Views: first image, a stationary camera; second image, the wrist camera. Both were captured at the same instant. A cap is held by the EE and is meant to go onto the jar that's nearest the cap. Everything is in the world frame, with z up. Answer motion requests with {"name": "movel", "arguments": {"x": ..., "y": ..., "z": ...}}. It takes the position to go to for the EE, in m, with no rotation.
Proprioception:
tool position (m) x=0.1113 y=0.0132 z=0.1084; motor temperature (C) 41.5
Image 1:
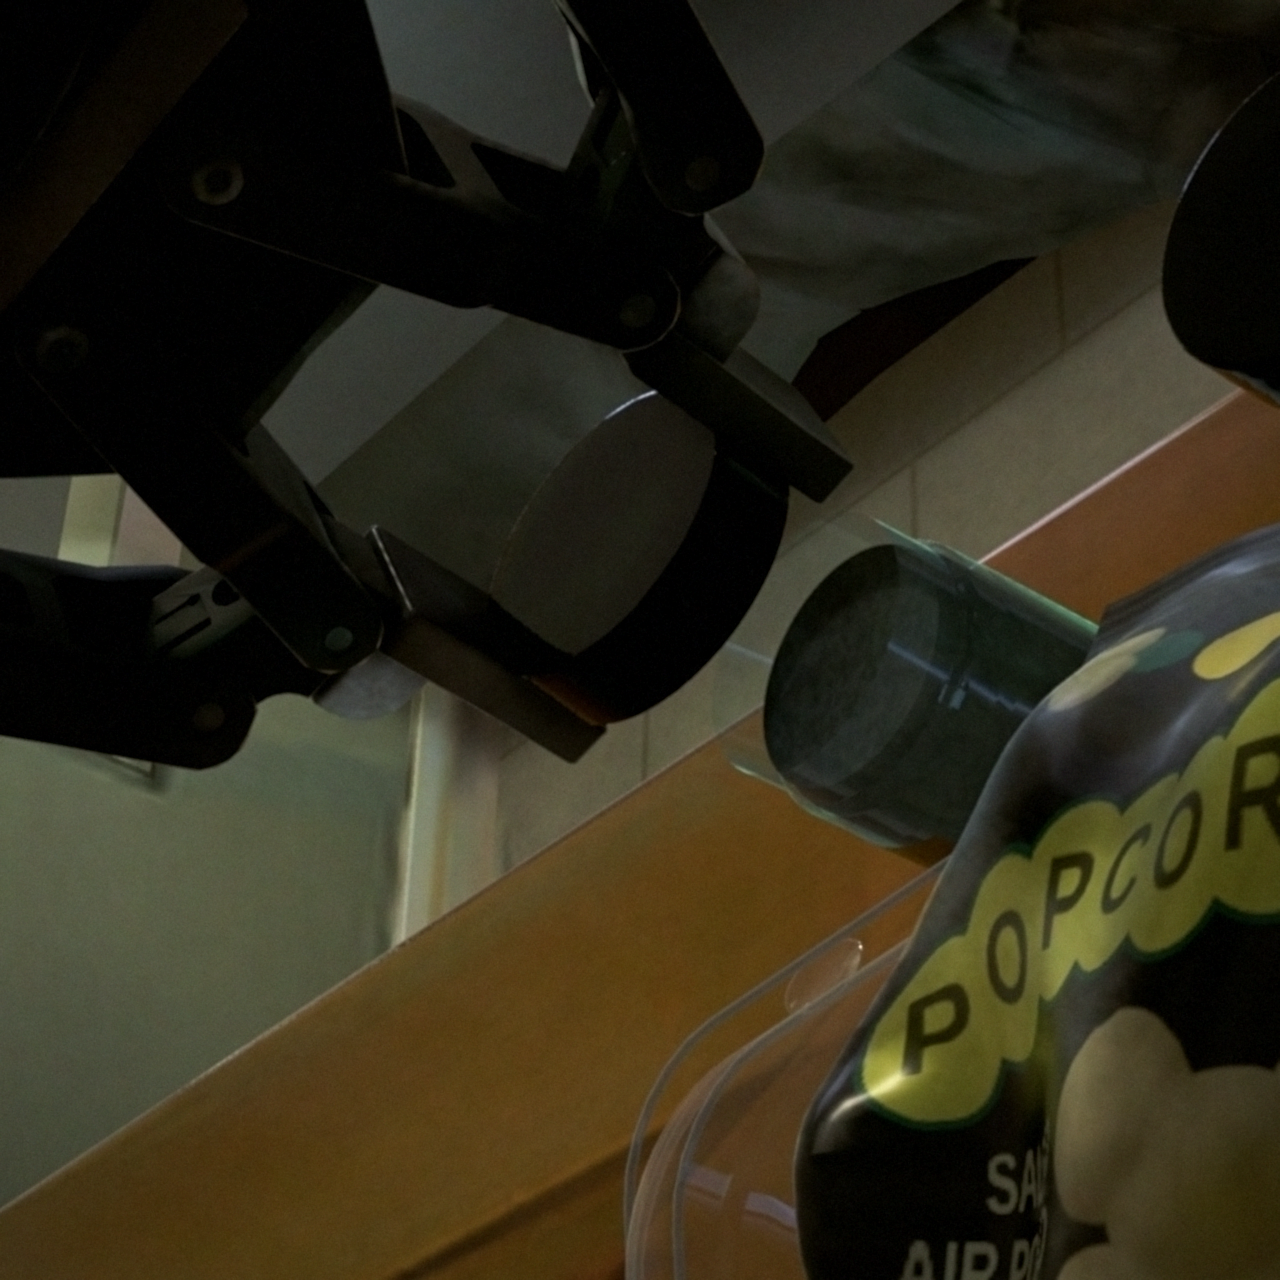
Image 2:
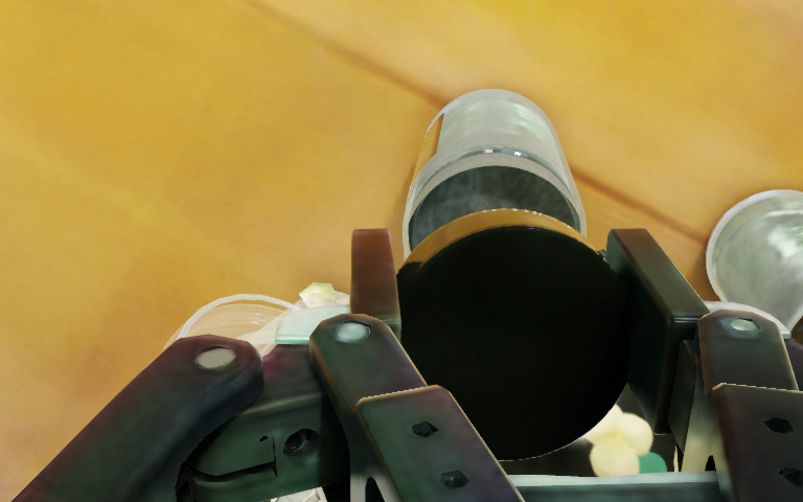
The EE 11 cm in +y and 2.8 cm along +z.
{"name": "movel", "arguments": {"x": 0.1113, "y": 0.1232, "z": 0.1364}}
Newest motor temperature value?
41.5 C
